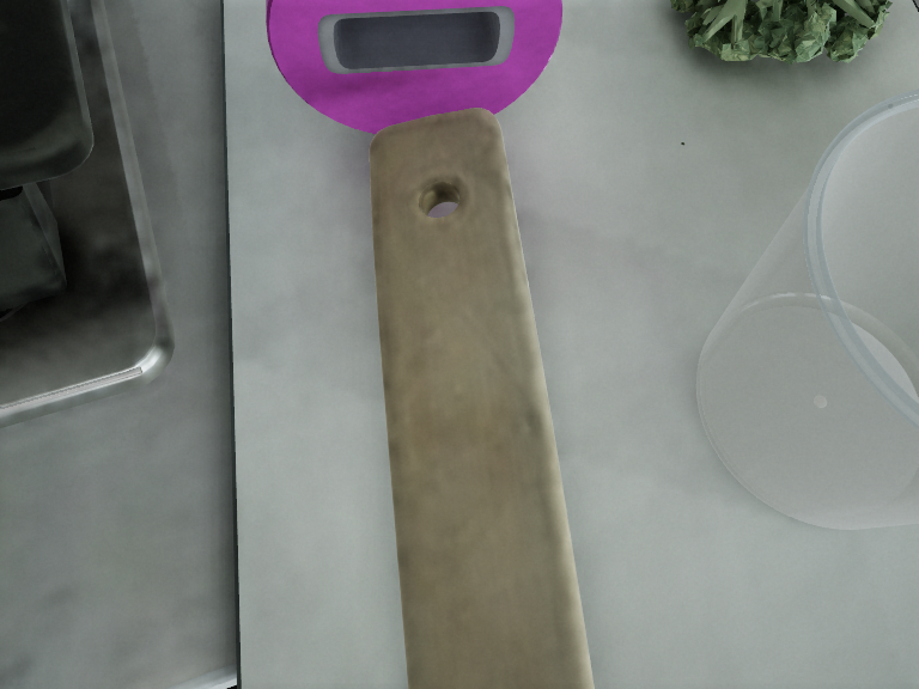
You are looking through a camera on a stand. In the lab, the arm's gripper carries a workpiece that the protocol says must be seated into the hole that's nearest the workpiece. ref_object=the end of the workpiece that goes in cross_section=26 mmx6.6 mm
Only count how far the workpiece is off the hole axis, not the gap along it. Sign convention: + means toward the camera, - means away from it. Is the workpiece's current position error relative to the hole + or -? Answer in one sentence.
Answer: The error is -.
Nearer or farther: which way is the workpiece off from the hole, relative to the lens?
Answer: Farther
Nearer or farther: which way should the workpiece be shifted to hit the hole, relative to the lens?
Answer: Nearer
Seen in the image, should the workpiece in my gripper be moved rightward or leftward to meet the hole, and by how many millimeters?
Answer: Leftward, 1.1 mm
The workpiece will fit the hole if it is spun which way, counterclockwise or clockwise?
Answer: clockwise
